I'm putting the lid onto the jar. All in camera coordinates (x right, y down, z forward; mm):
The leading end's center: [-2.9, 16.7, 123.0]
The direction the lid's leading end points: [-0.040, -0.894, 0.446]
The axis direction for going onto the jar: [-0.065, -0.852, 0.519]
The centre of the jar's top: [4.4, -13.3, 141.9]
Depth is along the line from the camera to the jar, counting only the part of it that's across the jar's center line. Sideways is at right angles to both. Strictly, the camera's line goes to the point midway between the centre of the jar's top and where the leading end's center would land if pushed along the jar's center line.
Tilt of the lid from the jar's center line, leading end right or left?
Right
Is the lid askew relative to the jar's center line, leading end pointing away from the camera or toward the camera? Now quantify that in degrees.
5 deg toward
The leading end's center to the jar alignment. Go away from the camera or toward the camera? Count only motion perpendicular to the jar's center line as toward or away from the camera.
Away
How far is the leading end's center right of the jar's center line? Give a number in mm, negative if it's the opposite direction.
-9.5
